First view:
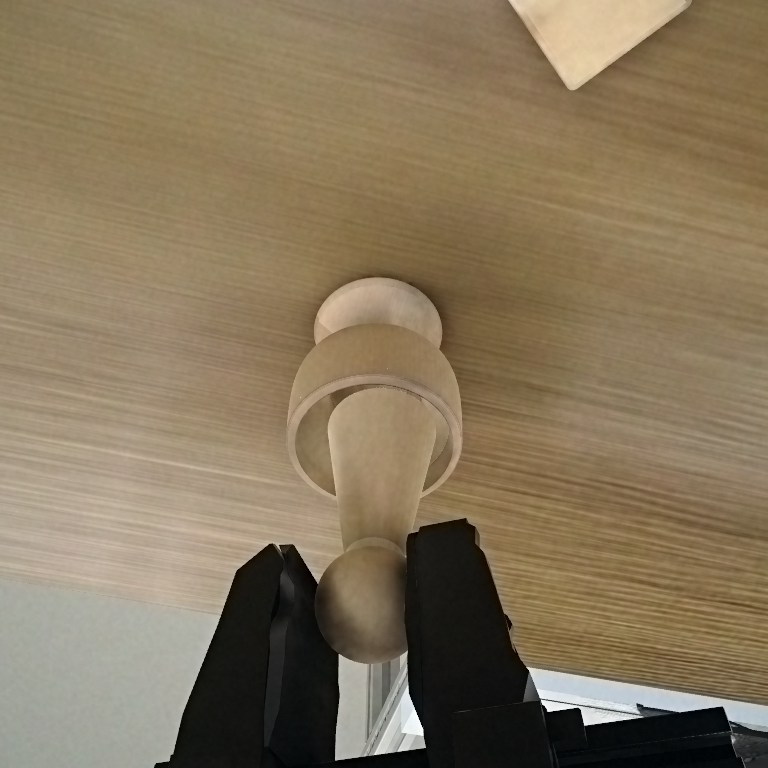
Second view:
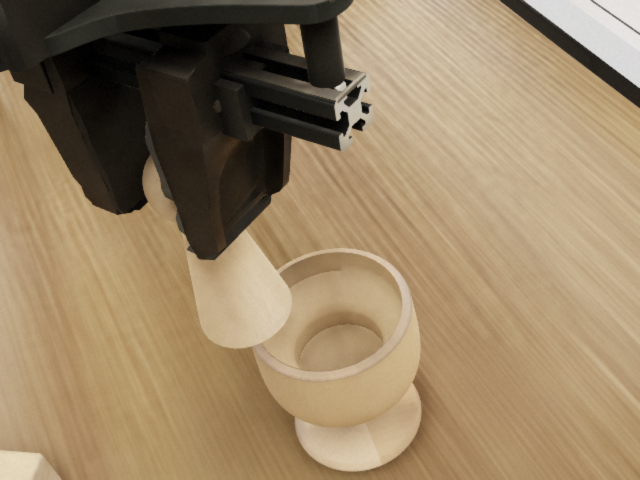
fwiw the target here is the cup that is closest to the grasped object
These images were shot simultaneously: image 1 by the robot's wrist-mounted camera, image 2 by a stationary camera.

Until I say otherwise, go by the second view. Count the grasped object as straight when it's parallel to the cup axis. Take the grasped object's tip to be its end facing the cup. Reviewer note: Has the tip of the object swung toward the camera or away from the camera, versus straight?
The tip has swung 2° away from the camera.

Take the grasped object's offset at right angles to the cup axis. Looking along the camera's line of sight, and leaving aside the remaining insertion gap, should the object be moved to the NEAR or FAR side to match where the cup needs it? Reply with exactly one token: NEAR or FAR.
FAR

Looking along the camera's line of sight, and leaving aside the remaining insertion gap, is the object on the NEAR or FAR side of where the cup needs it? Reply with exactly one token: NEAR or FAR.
NEAR

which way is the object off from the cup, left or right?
left
